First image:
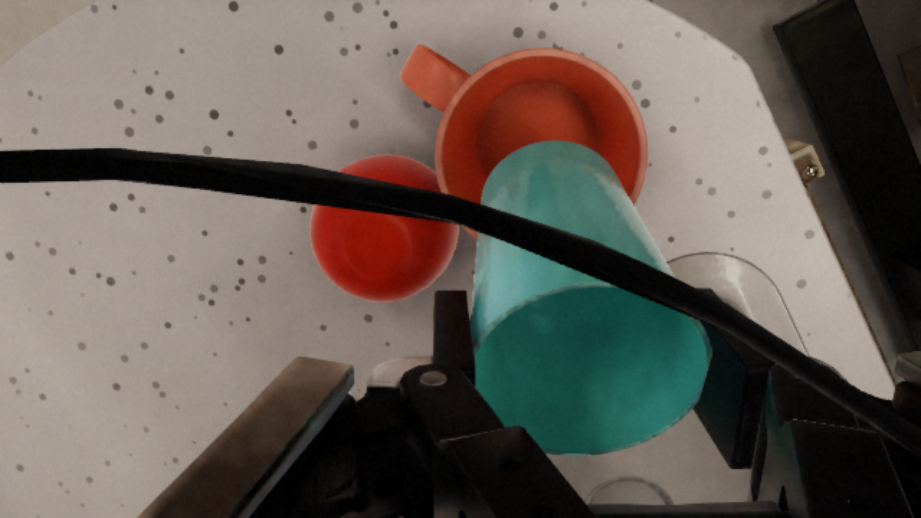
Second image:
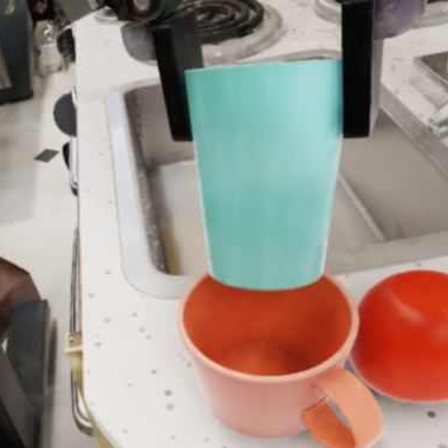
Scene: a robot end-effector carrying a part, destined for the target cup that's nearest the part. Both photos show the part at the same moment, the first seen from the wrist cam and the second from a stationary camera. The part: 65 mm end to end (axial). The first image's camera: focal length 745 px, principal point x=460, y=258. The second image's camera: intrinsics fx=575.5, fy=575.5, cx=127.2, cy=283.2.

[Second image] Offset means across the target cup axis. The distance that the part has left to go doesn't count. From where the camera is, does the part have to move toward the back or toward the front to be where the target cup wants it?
front
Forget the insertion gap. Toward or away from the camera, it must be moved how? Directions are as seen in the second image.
Toward the camera
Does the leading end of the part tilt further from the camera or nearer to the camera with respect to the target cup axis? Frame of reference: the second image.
Nearer
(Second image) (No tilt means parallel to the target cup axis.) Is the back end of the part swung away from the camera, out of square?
Yes
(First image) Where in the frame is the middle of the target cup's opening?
x=540, y=158
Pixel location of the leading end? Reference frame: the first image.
x=549, y=200
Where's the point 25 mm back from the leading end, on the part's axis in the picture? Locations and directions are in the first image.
x=561, y=256
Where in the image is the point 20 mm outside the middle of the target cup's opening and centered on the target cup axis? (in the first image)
x=541, y=168
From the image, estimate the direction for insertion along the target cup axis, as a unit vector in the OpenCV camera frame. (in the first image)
[0.08, -0.26, 0.96]
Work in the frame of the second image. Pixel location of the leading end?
x=264, y=273
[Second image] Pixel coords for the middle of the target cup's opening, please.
x=264, y=310
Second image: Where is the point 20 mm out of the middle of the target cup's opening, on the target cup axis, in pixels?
x=265, y=264
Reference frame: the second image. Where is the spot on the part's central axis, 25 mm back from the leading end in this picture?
x=265, y=199
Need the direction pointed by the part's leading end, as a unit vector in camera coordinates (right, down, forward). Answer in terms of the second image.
[0.06, 0.94, 0.32]
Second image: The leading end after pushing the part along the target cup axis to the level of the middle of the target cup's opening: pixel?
x=264, y=289
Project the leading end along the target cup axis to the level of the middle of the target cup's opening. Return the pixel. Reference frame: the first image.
x=548, y=195
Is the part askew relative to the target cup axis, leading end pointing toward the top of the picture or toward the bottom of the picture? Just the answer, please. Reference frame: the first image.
Up
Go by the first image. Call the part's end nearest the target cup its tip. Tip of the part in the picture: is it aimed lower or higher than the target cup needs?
higher
